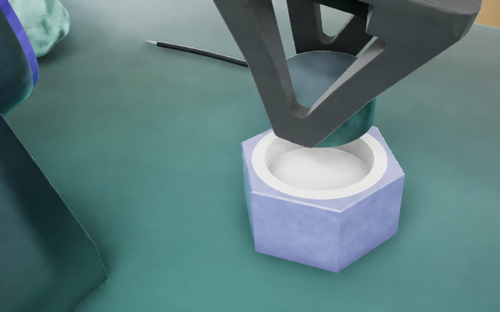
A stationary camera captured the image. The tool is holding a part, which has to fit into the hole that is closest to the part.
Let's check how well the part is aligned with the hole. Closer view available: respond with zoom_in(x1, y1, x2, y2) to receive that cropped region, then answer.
zoom_in(240, 60, 420, 240)
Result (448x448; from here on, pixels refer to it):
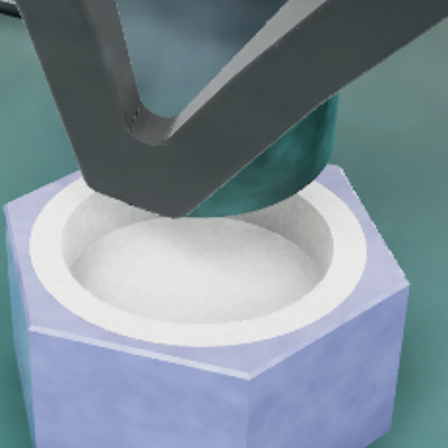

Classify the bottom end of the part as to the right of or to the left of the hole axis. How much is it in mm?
0.5 mm right

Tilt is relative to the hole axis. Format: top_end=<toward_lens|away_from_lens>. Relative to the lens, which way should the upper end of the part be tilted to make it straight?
top_end=away_from_lens

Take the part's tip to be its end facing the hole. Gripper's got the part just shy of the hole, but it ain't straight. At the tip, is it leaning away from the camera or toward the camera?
Away

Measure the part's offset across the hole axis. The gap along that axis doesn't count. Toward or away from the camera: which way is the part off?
Away from the camera

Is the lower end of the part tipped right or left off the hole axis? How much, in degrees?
1 degree right
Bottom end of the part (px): [201, 133]
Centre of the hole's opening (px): [195, 239]
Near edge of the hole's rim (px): [193, 324]
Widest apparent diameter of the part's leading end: 263 px
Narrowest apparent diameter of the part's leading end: 161 px
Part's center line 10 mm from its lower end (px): [201, 77]
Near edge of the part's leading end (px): [200, 219]
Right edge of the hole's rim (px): [333, 242]
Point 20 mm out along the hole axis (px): [198, 120]
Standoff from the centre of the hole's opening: 11.7 mm
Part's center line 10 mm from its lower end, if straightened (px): [203, 73]
